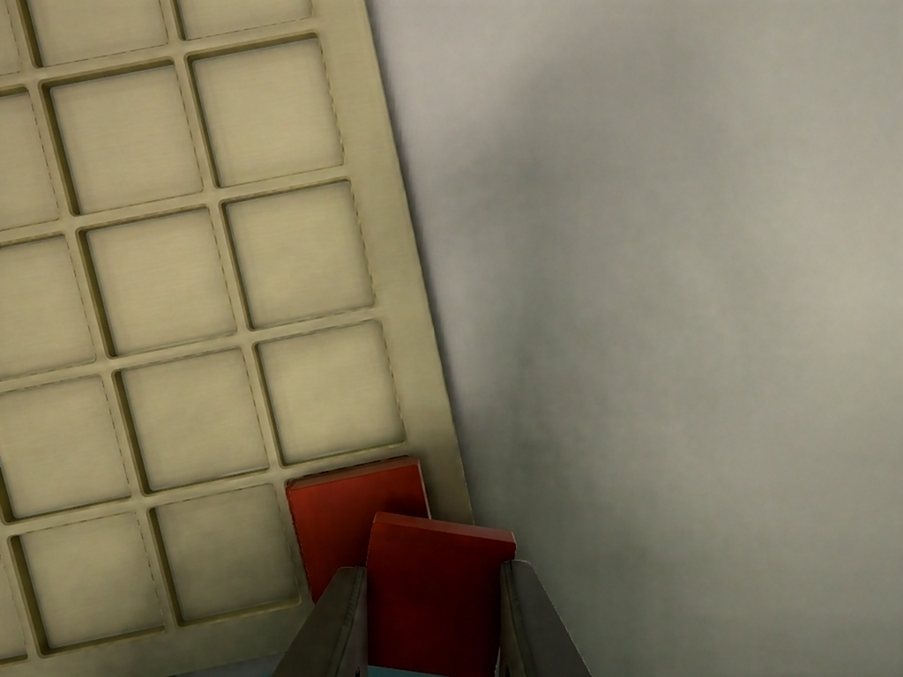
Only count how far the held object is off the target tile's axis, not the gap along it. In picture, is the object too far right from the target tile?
Yes
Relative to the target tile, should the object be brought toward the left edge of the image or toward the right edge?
It should be brought toward the left edge.
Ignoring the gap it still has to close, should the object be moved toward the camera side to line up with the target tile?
Yes
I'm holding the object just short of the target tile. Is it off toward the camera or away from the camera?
It's off away from the camera.
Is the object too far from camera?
Yes
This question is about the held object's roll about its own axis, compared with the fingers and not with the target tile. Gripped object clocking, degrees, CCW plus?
-9.0°
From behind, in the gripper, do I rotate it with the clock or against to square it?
against
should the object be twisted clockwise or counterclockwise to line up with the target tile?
counterclockwise
